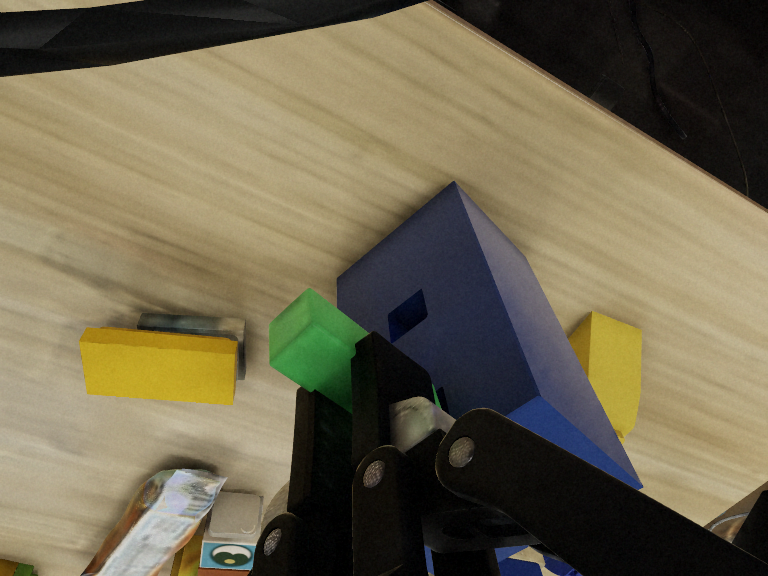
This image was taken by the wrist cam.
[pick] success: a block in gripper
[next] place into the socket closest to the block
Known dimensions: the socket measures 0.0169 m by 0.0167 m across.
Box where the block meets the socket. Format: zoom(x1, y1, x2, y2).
zoom(280, 270, 520, 510)
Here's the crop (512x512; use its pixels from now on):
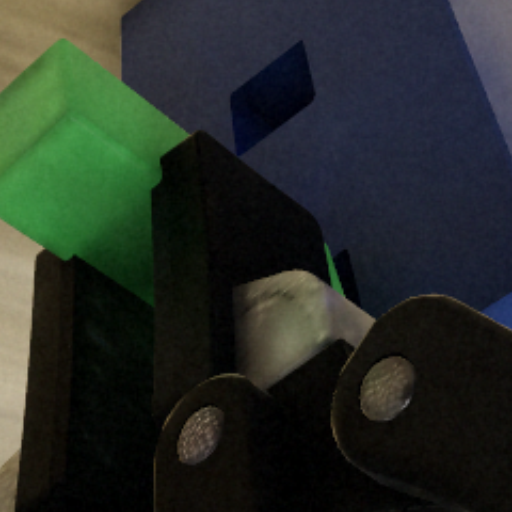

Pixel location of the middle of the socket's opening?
[308, 325]

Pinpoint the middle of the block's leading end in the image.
[299, 319]

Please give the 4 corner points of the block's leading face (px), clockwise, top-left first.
[246, 311], [331, 243], [359, 328], [265, 398]

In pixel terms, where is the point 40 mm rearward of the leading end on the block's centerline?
[75, 159]

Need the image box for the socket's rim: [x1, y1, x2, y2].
[255, 246, 369, 407]

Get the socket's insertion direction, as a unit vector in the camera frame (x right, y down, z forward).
[0.68, 0.57, 0.46]

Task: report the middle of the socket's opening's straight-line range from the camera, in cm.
16.6 cm

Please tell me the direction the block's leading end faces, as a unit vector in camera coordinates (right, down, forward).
[0.67, 0.57, 0.47]

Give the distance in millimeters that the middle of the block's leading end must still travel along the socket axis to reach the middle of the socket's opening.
2.2 mm

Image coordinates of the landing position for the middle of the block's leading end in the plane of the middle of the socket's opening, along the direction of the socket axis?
[310, 327]

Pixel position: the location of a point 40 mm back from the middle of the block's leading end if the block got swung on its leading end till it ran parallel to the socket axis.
[75, 157]

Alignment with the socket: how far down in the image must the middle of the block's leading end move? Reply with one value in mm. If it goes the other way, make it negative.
-0.1

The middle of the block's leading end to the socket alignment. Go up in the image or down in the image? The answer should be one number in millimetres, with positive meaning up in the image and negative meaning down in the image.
0.1

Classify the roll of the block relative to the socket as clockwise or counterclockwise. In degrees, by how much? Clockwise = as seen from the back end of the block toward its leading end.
counterclockwise, 5°

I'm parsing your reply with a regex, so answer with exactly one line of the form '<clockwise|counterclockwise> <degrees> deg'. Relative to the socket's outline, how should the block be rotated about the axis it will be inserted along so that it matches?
clockwise 5 deg

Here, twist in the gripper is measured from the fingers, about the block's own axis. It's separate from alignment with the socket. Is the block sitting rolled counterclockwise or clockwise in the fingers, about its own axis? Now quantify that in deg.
counterclockwise, 5°
